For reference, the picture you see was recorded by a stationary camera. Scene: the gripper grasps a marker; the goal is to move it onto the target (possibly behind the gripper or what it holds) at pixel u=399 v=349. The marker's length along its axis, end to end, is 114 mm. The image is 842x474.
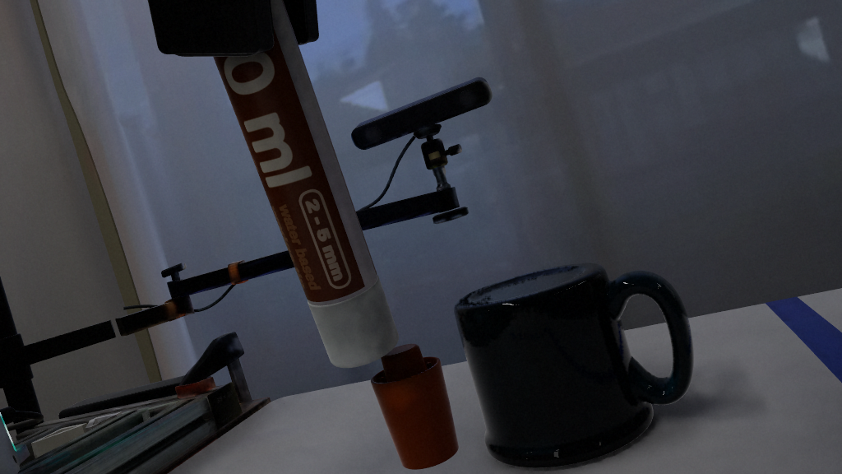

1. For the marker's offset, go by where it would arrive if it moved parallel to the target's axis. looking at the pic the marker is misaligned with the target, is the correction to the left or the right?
to the right
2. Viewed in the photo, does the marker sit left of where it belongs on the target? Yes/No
Yes
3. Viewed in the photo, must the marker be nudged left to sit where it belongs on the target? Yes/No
No
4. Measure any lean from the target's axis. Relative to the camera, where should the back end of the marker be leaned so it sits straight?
Away from the camera
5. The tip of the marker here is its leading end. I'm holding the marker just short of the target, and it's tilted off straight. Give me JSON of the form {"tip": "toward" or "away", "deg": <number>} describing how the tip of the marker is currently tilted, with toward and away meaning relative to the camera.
{"tip": "away", "deg": 15}
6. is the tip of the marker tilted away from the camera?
yes
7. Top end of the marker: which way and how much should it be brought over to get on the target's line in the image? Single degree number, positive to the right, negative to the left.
3°
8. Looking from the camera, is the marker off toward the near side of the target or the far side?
Near side
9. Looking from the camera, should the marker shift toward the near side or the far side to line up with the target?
Far side
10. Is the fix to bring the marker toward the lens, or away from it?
Away from the lens, 4.0 mm.
